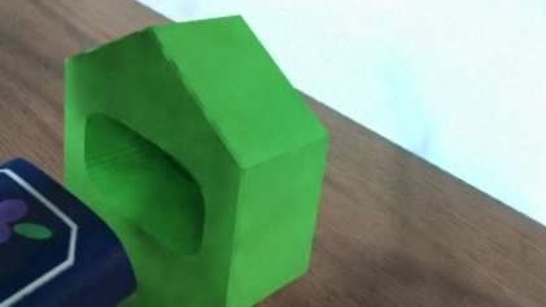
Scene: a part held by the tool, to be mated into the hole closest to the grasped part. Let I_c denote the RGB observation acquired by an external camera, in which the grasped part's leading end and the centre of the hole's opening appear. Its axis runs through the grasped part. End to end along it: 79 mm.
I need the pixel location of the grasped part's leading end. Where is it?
(75, 220)
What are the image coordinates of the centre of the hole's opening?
(139, 181)
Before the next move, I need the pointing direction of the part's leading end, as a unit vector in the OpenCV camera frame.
[0.59, -0.43, 0.69]
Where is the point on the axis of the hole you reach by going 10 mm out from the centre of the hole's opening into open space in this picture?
(93, 197)
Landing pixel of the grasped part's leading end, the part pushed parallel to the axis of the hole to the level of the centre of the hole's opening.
(129, 200)
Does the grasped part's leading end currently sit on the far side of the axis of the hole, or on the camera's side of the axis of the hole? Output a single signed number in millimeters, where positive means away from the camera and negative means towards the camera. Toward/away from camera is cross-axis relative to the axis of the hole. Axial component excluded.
6.3
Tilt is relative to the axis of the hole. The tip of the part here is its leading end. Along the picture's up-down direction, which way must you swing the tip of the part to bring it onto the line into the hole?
Downward
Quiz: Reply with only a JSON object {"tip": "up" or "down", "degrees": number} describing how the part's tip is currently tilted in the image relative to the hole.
{"tip": "up", "degrees": 12.7}
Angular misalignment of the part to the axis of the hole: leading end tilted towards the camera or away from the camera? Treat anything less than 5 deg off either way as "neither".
towards
